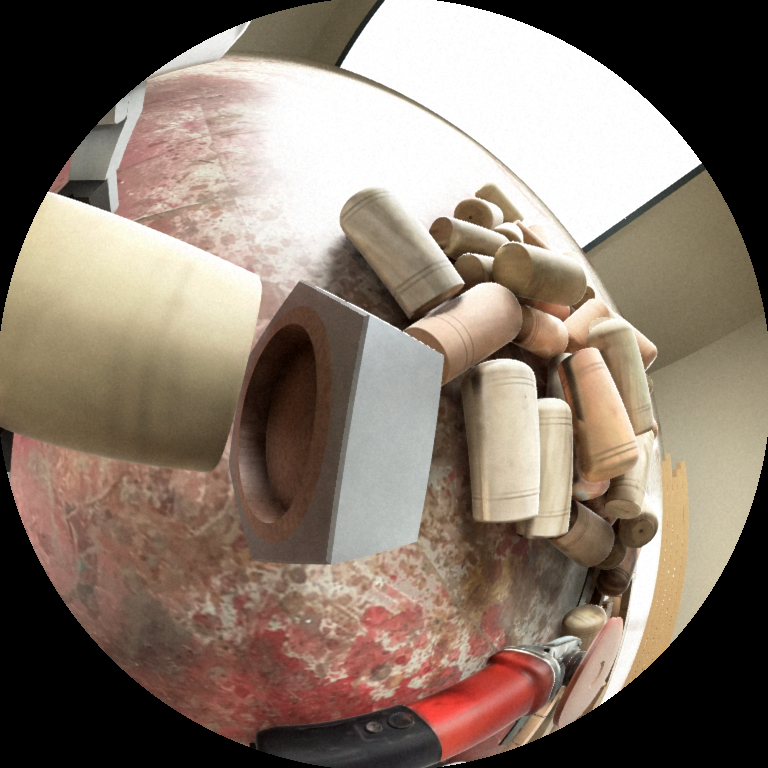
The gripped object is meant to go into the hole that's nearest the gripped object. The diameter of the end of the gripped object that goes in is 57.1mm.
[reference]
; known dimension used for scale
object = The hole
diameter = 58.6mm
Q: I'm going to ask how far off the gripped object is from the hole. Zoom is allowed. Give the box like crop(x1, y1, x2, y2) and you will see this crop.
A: crop(0, 280, 390, 670)
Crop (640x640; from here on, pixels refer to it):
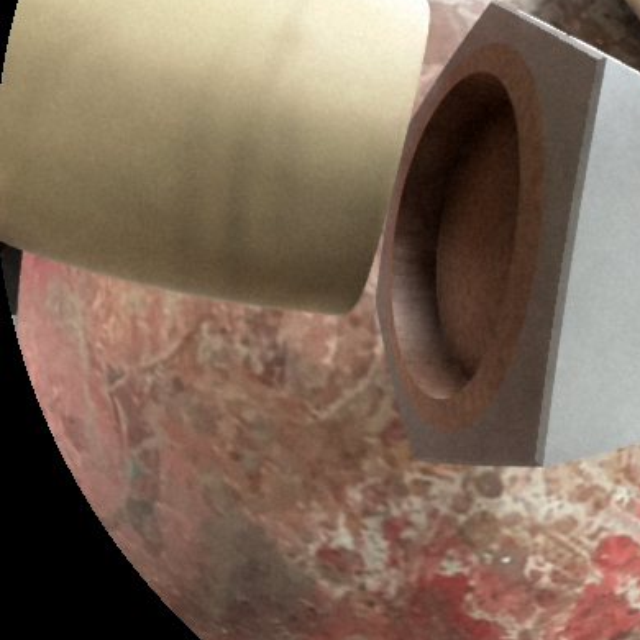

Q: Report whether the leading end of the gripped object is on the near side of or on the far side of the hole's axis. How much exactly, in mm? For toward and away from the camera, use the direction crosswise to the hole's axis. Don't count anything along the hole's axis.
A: Far side, 3.1 mm

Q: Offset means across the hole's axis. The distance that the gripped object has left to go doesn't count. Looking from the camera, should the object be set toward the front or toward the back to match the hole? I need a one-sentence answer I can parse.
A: It should be set toward the front.

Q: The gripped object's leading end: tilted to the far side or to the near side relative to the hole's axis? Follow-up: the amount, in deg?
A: 0°

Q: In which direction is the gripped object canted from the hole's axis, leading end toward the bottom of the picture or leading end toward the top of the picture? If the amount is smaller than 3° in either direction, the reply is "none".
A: none
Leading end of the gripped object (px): (368, 150)
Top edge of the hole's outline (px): (471, 72)
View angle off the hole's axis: 70°
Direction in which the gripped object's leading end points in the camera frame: [0.70, 0.23, 0.67]
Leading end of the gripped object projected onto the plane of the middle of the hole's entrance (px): (441, 169)
